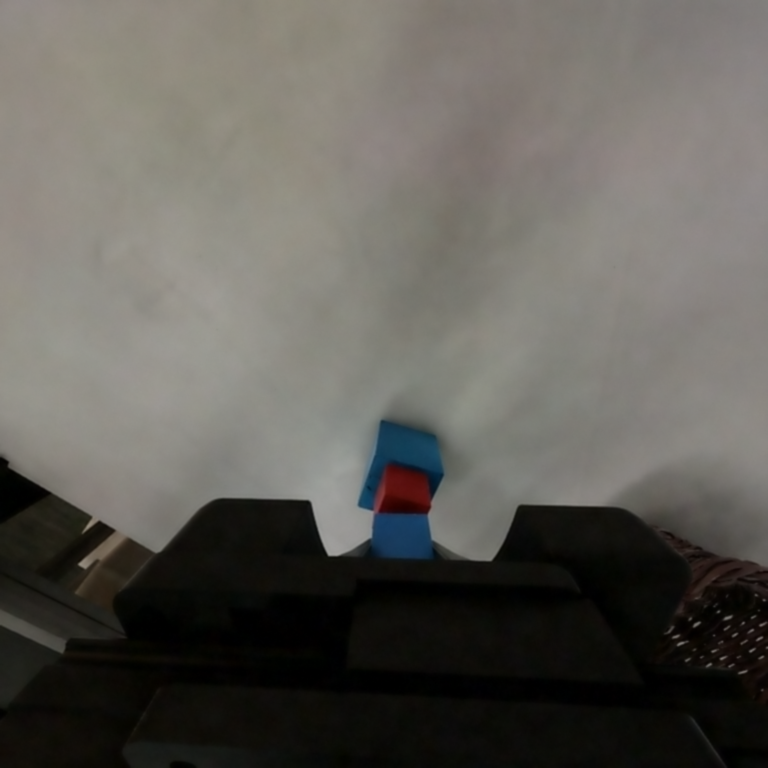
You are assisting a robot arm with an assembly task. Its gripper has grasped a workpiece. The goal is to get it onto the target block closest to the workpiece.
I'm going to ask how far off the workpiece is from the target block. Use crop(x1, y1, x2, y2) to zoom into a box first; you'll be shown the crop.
crop(330, 480, 440, 590)
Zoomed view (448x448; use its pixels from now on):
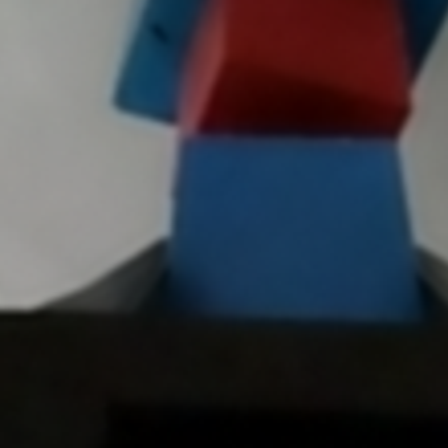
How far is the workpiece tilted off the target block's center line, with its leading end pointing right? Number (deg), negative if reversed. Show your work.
Leading end at [288, 224]
10 mm back along its center line: [289, 285]
If it were straight, that would be at [287, 292]
The difference has a component of 1.2 px right
At about 7.78 px/mm, that's 1.2 / 7.78 = 0.2 mm
Its rear end leans asin(0.2 / 10) = 1° that way, so its leading end points left
Answer: -1
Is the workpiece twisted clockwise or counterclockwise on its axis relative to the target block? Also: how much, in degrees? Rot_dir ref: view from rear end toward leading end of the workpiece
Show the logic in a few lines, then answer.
Across its leading end, its midline runs from [181, 221] to [395, 226]
Matched to the target block, that would run from [186, 194] to [389, 253]
So it's rolled about 18° counterclockwise
Answer: counterclockwise, 18 degrees
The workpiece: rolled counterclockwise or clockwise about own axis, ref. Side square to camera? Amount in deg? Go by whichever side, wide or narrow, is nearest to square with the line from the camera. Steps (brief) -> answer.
Across its leading end, its midline runs from [181, 221] to [395, 226]
Square to the camera, that would run from [181, 222] to [395, 225]
So it's rolled about 1° clockwise
Answer: clockwise, 1 degree
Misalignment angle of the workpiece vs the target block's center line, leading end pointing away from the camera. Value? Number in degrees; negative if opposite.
6
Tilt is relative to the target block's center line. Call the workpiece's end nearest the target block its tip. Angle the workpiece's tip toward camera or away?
toward
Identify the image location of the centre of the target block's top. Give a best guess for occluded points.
[288, 158]
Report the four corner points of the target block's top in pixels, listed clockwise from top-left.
[223, 55], [417, 109], [348, 252], [167, 203]
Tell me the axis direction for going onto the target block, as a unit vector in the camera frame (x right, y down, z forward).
[0.06, -0.36, 0.93]
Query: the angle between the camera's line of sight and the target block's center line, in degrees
47 degrees
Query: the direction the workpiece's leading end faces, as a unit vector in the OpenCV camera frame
[0.05, -0.25, 0.97]
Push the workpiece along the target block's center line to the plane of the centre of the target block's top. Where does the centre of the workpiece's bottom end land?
[288, 159]
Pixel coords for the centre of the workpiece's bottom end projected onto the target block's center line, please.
[288, 222]
